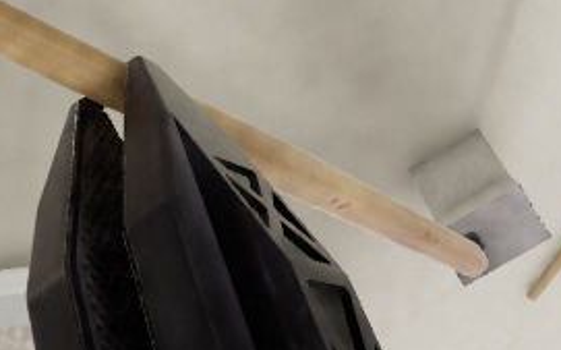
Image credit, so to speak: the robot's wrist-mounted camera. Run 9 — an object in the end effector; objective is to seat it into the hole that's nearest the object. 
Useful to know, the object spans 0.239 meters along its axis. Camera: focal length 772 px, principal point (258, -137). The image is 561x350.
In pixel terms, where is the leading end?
(475, 261)
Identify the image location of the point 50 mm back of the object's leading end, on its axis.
(404, 226)
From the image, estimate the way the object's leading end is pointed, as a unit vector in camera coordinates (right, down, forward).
[0.54, 0.52, 0.67]
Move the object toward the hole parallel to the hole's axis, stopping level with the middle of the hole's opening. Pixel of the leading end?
(472, 251)
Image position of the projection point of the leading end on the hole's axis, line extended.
(472, 259)
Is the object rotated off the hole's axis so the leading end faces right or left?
right
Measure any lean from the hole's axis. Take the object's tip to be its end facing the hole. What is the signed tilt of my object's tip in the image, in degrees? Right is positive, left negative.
21°
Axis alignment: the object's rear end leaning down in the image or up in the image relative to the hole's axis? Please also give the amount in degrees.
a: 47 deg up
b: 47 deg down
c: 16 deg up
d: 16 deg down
c
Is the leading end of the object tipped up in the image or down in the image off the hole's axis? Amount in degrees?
down, 16 deg
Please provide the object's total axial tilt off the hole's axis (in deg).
27 deg
